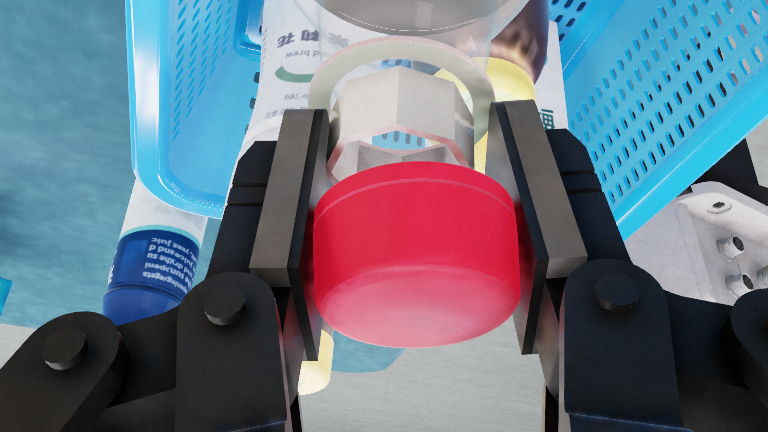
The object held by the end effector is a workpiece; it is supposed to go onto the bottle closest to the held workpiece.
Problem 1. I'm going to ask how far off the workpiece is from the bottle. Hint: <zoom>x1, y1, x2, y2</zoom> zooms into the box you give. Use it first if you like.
<zoom>170, 0, 570, 400</zoom>
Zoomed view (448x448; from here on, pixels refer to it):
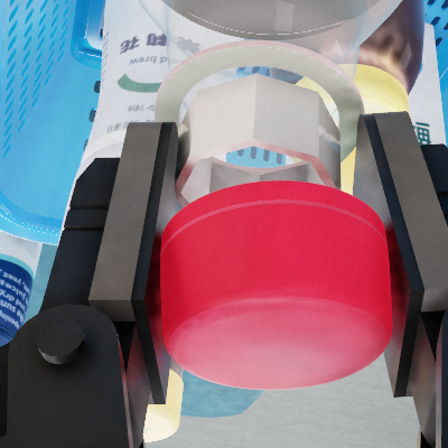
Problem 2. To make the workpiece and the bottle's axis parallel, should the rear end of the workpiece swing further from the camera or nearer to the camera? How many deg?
Nearer, 1 degree
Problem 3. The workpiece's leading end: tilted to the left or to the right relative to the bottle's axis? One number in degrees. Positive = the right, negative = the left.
-4
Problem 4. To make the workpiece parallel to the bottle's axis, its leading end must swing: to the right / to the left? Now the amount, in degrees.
Right, 4 degrees
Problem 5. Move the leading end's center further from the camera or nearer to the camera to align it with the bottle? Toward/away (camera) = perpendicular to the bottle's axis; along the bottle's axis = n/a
Further
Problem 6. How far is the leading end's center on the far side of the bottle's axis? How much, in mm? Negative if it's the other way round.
-3
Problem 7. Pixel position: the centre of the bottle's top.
(255, 194)
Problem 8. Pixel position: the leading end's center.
(272, 245)
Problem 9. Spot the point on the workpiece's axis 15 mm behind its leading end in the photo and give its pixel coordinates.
(277, 345)
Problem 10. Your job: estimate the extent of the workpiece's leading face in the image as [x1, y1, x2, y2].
[161, 179, 385, 297]
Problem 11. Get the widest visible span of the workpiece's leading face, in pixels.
224 px
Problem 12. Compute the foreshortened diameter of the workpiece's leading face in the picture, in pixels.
119 px
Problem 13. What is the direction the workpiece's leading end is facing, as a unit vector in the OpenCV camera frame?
[-0.02, -0.85, 0.53]
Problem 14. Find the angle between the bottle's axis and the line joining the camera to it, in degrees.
54 degrees
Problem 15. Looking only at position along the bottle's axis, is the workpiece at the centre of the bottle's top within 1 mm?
No
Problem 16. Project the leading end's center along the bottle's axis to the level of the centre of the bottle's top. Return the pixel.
(275, 181)
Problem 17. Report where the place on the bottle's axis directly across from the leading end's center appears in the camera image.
(251, 257)
